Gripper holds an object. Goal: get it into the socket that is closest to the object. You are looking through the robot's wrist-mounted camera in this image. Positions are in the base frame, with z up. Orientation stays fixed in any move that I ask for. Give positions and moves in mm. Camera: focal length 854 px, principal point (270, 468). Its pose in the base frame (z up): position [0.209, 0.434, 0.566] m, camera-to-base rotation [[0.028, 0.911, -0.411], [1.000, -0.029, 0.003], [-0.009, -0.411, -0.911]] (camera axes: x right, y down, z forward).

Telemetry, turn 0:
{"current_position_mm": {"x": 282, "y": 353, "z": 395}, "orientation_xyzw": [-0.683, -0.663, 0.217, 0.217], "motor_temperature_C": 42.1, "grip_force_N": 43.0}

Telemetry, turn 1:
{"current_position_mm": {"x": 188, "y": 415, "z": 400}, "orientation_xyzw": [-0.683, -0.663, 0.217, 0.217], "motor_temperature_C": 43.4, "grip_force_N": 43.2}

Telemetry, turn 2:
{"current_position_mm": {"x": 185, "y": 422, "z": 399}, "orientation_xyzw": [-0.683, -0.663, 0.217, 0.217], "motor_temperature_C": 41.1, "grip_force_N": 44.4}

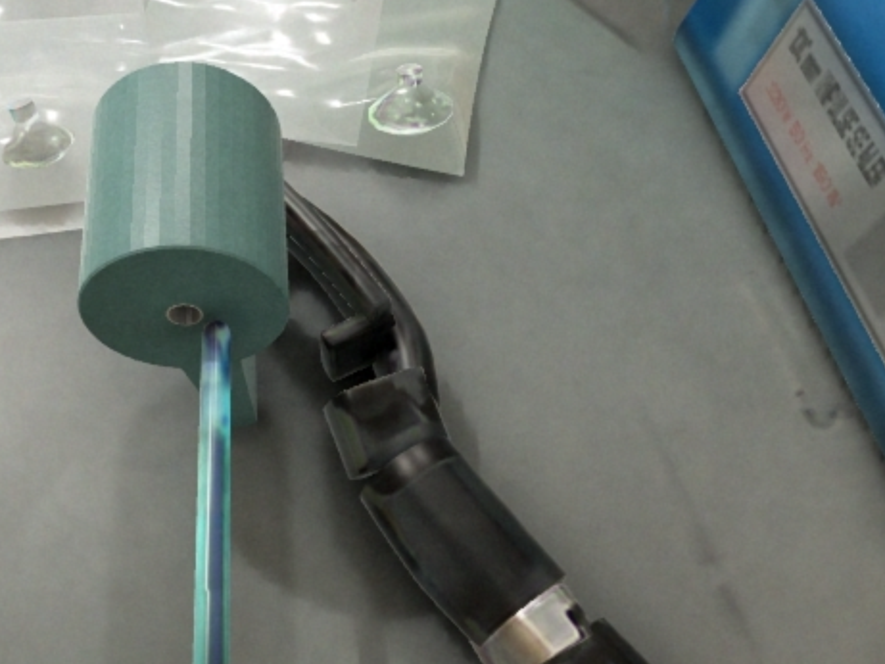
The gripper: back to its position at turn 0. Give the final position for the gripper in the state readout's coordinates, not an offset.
{"x": 282, "y": 353, "z": 395}
